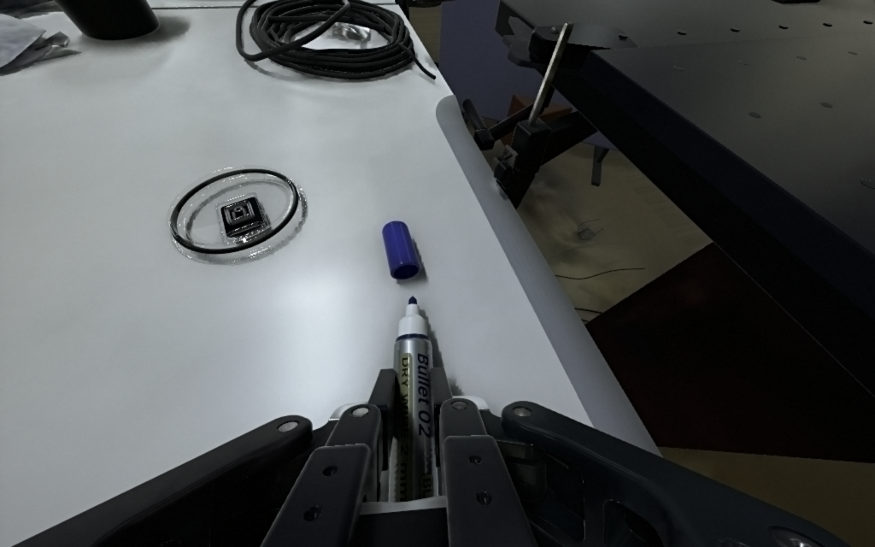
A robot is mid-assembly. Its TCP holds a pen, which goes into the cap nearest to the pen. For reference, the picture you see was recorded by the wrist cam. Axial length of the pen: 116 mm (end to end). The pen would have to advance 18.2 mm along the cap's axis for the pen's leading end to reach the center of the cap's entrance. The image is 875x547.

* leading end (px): (412, 295)
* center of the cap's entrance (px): (406, 271)
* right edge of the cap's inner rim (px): (418, 268)
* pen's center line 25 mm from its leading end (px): (412, 338)
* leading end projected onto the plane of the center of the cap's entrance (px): (405, 268)
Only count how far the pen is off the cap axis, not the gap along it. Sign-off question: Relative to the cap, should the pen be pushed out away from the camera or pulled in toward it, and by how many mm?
Out away from the camera, 3.9 mm
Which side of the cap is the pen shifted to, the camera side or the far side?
The camera side, 3.9 mm.
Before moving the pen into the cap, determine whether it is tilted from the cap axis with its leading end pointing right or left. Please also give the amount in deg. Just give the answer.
13° right
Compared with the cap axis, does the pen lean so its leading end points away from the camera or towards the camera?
away
